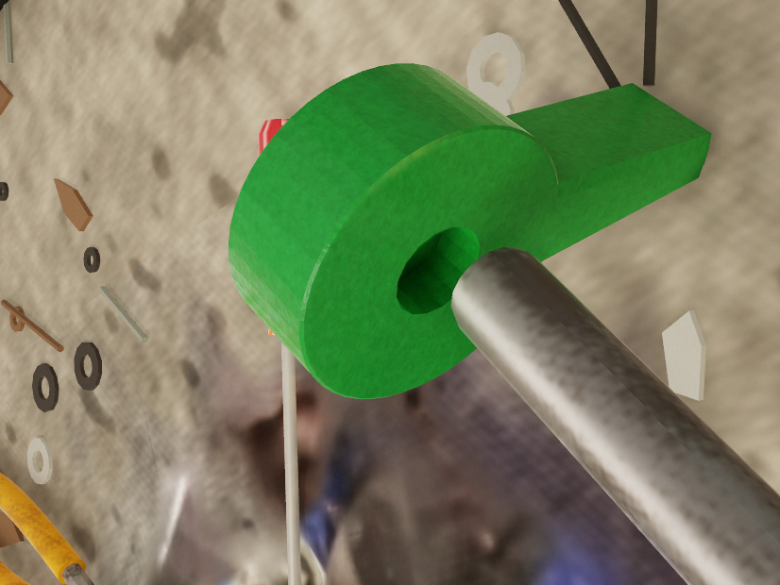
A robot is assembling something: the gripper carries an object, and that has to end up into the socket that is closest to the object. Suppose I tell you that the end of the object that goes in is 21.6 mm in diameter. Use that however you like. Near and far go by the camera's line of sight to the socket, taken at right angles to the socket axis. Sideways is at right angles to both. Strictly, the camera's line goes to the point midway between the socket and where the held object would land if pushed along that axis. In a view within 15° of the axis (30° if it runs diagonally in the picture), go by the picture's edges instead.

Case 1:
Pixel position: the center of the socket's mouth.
x=438, y=271
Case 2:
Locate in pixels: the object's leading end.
x=490, y=285
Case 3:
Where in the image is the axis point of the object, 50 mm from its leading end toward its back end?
x=642, y=443
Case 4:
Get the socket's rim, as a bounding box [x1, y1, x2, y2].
[396, 227, 479, 314]
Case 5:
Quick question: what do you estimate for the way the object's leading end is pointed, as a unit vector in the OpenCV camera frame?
[-0.53, -0.59, 0.61]
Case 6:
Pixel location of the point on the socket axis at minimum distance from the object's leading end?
x=477, y=306
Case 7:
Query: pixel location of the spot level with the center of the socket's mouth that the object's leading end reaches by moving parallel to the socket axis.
x=451, y=251
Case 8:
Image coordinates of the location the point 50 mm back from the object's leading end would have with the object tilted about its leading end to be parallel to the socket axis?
x=661, y=433
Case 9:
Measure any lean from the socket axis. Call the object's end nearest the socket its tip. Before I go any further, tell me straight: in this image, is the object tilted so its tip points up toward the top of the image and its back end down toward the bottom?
Yes
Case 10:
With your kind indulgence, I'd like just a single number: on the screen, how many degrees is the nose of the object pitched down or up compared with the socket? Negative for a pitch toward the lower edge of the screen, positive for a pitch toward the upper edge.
+4°
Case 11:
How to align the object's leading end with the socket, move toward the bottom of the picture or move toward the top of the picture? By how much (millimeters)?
Down, 5 mm
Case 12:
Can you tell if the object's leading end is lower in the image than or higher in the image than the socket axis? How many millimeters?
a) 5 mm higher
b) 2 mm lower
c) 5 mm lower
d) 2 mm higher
a
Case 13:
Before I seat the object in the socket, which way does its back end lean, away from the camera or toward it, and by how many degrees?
Toward the camera, by 4 degrees.
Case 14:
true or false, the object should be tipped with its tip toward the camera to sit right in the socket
true
